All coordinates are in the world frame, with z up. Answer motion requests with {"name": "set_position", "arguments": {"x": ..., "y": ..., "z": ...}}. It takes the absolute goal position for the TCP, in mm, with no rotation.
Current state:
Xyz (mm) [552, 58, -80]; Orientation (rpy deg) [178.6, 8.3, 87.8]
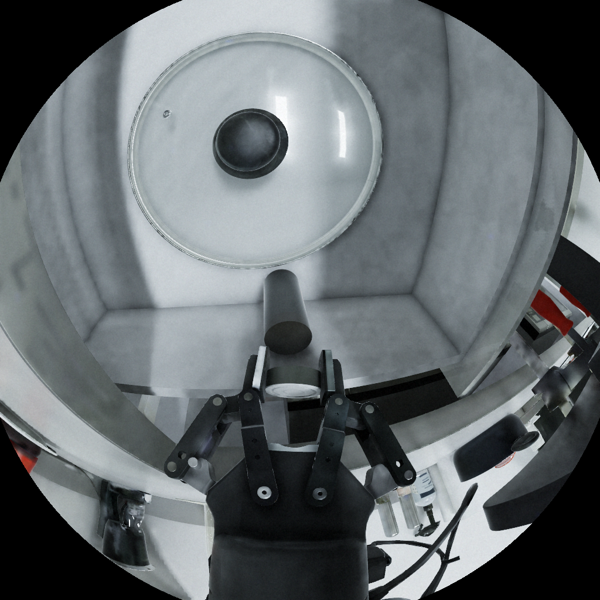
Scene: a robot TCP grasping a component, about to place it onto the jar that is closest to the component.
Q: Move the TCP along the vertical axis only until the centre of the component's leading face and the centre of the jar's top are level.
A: {"name": "set_position", "arguments": {"x": 552, "y": 58, "z": -117}}
